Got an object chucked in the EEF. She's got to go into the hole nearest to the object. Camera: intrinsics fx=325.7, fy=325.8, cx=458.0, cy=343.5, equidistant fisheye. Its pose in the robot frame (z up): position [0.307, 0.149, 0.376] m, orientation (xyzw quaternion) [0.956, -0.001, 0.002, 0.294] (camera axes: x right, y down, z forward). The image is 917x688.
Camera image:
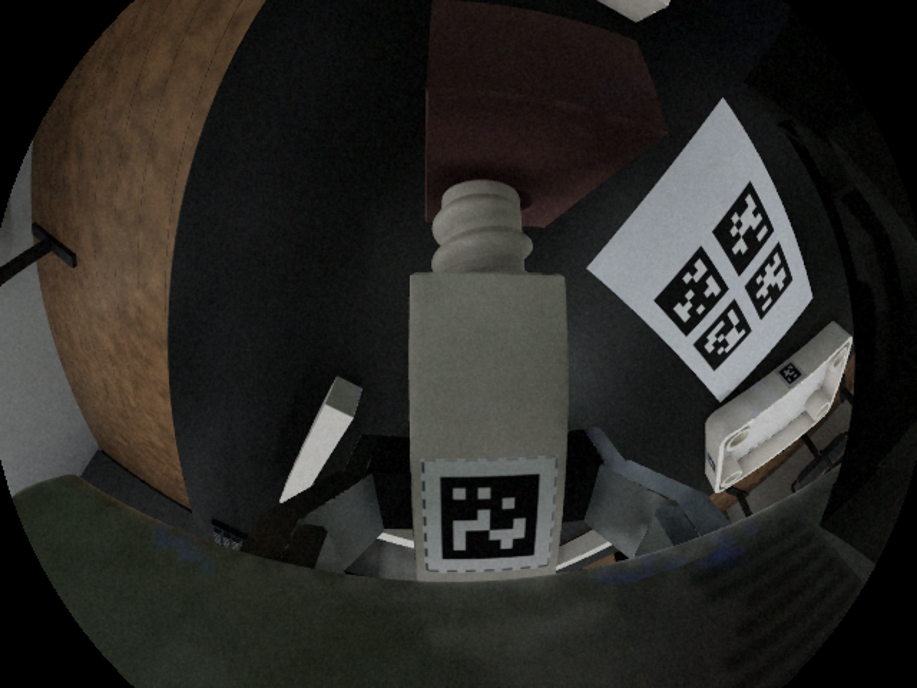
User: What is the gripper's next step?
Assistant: Swing the object's rear end 7.2° farther from the camera, pivoting on its leading end. Move the object 3 mm right and 12 mm farther from the camera. Then guide it straight in.
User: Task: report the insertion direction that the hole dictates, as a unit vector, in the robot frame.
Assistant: [0.00, 0.86, -0.51]
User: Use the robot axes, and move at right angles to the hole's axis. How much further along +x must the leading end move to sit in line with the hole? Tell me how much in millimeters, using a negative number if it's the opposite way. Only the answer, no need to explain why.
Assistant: +4
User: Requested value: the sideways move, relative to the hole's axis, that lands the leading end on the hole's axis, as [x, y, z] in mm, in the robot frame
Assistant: [4.0, -5.9, -9.9]
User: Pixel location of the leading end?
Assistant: (480, 198)
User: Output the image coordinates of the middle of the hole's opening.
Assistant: (491, 201)
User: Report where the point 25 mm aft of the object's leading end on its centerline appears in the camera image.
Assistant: (483, 289)
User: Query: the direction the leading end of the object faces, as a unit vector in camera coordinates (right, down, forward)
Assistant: [-0.01, -1.00, 0.07]
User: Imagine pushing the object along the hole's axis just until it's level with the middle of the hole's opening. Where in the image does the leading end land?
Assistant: (480, 185)
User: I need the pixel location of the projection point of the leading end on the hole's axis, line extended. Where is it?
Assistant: (491, 213)
